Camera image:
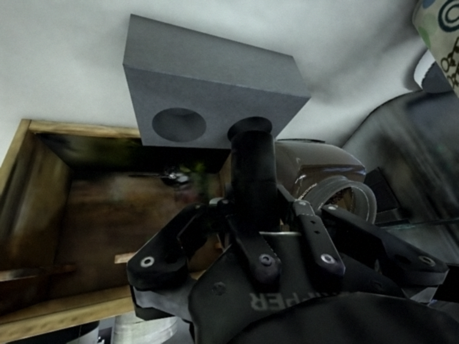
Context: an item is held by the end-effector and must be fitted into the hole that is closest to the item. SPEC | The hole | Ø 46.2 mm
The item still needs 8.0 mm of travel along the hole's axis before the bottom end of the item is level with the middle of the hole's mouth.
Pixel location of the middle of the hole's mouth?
[249, 132]
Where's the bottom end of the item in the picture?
[252, 140]
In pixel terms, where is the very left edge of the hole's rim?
[227, 138]
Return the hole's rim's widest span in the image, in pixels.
46 px
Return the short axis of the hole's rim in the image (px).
27 px
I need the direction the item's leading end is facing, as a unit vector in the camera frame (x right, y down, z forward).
[0.01, -0.97, 0.26]
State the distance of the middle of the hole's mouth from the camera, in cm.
18.1 cm
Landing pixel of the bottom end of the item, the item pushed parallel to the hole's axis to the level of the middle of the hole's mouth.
[250, 133]
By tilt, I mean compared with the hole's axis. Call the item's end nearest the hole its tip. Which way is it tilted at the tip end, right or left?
right
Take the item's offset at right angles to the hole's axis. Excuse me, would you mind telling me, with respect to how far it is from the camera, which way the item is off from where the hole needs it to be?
Too far from the camera
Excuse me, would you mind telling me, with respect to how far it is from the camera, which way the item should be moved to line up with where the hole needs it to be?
Nearer the camera
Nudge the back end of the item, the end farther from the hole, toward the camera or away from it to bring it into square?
Toward the camera
